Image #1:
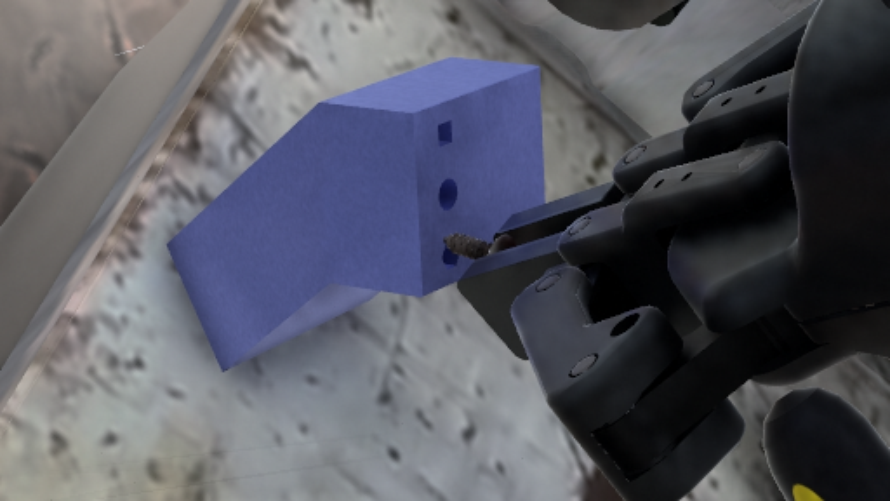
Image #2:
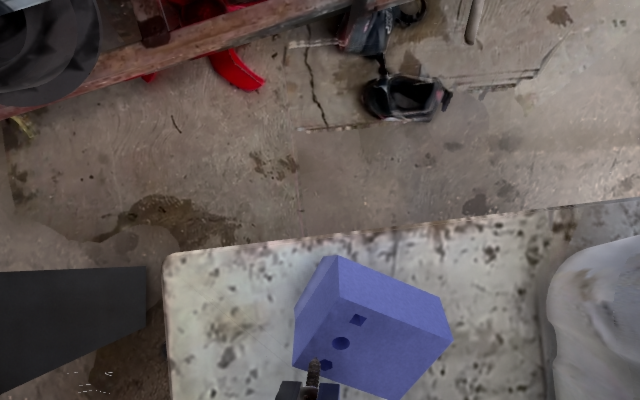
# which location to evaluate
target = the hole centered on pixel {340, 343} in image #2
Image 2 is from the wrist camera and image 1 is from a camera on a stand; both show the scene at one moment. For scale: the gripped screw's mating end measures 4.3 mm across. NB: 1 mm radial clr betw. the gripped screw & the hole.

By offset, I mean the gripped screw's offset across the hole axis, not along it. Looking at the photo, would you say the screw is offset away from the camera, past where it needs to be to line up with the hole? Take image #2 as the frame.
Yes

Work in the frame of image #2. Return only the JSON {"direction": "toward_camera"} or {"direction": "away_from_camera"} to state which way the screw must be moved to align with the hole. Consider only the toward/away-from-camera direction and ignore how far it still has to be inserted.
{"direction": "toward_camera"}

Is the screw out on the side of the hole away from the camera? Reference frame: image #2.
Yes

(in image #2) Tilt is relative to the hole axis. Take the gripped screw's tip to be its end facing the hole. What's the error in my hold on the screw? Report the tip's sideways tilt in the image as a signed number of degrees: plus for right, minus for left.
6°

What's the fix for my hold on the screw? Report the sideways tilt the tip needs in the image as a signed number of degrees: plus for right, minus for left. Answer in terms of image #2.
-6°

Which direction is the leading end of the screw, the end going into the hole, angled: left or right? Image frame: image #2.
right

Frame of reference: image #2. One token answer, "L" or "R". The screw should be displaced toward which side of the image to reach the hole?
R

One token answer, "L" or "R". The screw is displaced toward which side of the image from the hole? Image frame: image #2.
L

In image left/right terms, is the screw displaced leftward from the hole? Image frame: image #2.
Yes

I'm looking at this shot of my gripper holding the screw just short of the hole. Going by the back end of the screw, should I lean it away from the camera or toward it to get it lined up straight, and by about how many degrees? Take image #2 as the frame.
Toward the camera, 4°

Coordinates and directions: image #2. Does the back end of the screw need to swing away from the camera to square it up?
No

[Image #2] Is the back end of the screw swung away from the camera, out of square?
Yes
